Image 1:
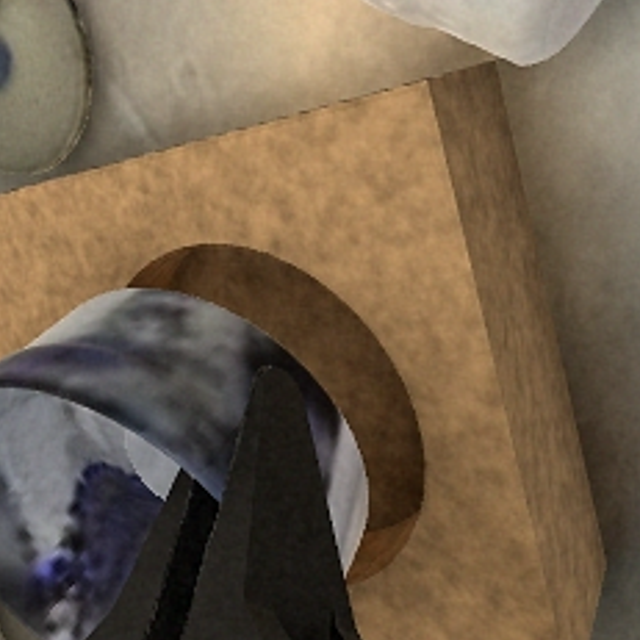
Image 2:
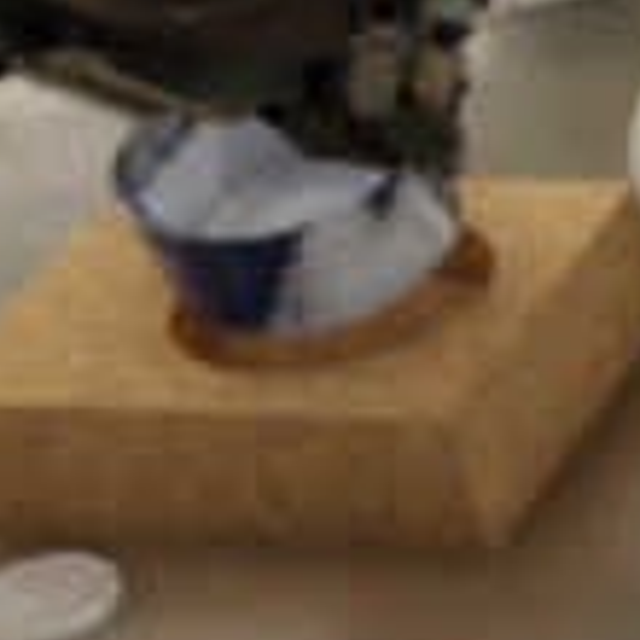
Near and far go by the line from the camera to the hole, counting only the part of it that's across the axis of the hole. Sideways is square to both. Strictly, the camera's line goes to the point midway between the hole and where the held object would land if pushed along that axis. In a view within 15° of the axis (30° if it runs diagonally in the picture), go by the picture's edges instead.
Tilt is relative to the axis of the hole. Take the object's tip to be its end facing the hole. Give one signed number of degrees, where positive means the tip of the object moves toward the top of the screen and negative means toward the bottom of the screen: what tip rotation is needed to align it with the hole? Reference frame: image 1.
-10
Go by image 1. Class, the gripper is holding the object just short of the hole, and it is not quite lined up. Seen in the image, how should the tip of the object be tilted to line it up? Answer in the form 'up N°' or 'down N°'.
down 10°
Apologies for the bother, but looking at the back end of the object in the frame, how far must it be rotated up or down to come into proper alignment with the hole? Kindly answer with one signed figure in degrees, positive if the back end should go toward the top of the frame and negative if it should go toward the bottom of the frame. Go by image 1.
+10°
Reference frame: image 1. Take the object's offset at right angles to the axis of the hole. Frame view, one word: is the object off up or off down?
up
